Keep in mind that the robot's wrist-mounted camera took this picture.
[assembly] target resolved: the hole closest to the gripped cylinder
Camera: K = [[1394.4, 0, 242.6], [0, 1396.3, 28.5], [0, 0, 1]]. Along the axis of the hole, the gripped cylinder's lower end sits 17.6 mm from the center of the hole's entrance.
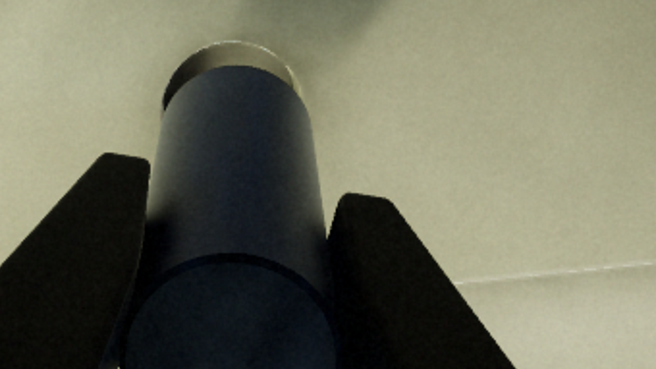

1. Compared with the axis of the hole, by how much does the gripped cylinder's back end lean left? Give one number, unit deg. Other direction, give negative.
3

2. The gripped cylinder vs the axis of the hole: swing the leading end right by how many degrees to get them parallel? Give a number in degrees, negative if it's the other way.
-3

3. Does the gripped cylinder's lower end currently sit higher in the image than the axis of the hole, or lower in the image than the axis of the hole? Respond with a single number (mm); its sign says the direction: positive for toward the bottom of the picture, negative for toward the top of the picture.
0

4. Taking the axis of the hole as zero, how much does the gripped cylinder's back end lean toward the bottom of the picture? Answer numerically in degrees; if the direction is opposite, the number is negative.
9

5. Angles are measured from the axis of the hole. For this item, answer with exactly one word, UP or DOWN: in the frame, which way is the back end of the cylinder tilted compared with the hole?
DOWN

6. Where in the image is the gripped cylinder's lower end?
(236, 137)

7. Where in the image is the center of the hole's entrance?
(232, 113)

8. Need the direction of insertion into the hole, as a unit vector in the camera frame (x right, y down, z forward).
[-0.05, -0.09, 0.99]

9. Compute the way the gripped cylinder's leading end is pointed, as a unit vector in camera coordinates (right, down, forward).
[0.00, -0.25, 0.97]

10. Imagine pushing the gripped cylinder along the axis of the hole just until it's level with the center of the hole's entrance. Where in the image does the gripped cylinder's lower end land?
(230, 111)

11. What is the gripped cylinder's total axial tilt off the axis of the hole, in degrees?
10 deg
